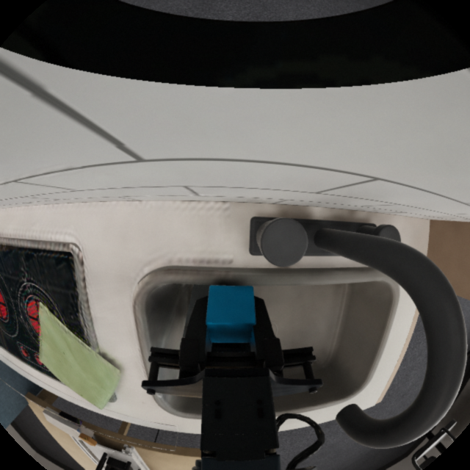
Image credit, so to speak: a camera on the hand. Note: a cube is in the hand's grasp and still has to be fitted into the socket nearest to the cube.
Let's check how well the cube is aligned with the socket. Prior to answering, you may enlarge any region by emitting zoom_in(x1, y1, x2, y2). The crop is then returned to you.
zoom_in(160, 270, 270, 380)
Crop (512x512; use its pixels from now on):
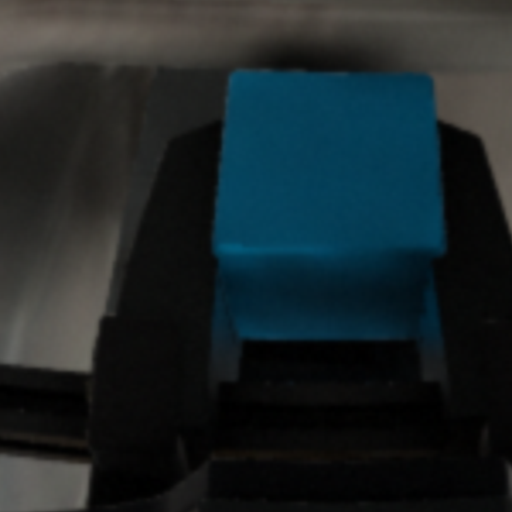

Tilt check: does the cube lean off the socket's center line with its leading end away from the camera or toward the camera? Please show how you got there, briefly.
If it were straight, the cube would be seen about 33° from end-on
It's seen about 28° from end-on
Its rear end leans 33 - 28 = 5° toward the camera, so its leading end points away from the camera
Answer: away

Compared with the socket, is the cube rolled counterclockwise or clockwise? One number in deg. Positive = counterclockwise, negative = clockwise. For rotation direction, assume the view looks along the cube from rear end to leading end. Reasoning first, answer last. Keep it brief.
Across its leading end, its midline runs from (230, 251) to (419, 258)
Matched to the socket, that would run from (230, 250) to (419, 259)
So it's rolled about 1° counterclockwise
Answer: +1

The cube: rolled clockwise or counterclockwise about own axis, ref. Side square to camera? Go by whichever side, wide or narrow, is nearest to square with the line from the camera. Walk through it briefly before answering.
Across its leading end, its midline runs from (230, 251) to (419, 258)
Square to the camera, that would run from (230, 246) to (419, 264)
So it's rolled about 4° counterclockwise
Answer: counterclockwise

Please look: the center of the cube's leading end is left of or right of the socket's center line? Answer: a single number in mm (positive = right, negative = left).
+6.9

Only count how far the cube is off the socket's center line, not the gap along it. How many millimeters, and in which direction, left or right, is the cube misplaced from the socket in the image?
6.9 mm, right

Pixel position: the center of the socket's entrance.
(281, 271)

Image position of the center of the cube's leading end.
(325, 256)

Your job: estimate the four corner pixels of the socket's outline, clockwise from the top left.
(190, 182), (382, 195), (386, 368), (165, 354)

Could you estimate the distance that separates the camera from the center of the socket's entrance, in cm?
16.5 cm

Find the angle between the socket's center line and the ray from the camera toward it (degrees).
32°

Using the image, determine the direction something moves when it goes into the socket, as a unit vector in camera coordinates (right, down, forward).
[-0.08, 0.85, 0.53]

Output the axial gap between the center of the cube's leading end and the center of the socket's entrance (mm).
6.4 mm

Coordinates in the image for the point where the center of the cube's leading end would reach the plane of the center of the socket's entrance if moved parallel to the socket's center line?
(322, 277)

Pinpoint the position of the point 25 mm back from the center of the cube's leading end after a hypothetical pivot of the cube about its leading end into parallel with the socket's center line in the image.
(335, 160)

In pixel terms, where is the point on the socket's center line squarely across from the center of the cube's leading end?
(282, 251)
